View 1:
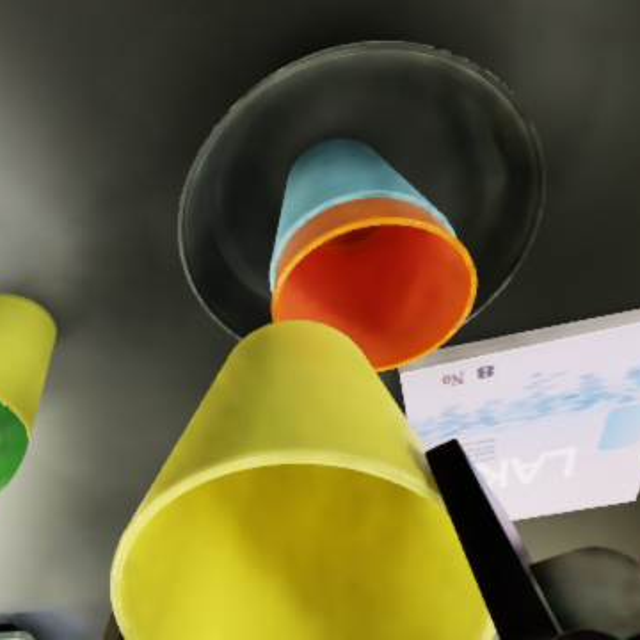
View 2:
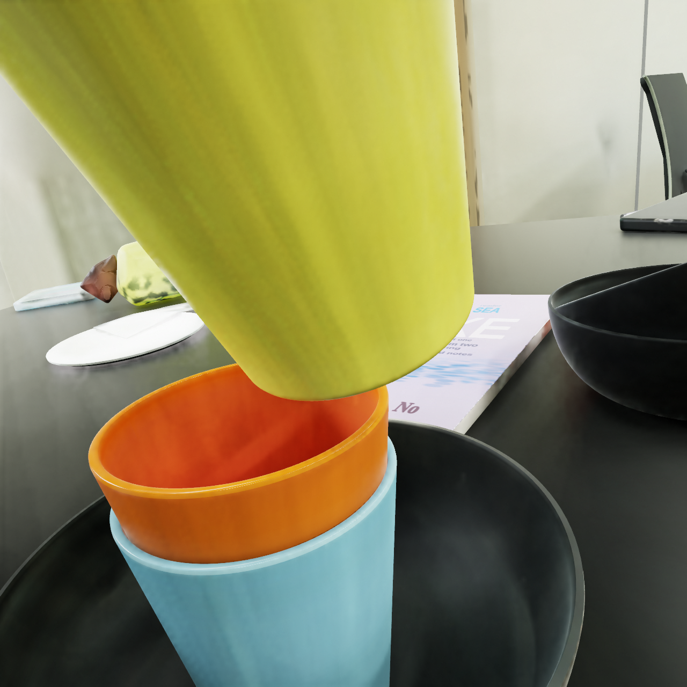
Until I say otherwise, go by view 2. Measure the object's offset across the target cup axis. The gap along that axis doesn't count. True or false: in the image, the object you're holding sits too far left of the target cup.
False
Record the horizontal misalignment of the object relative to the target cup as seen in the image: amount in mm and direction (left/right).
31.4 mm right
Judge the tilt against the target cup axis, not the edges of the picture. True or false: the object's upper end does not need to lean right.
false
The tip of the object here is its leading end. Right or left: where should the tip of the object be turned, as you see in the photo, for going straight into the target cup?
left
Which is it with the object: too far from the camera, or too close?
Too close to the camera, 16.3 mm.
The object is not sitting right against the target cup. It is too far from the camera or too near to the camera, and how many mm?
Too near to the camera, by 16.3 mm.
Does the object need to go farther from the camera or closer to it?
Farther from the camera, by 16.3 mm.
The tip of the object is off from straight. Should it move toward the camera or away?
toward
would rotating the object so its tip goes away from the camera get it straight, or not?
no
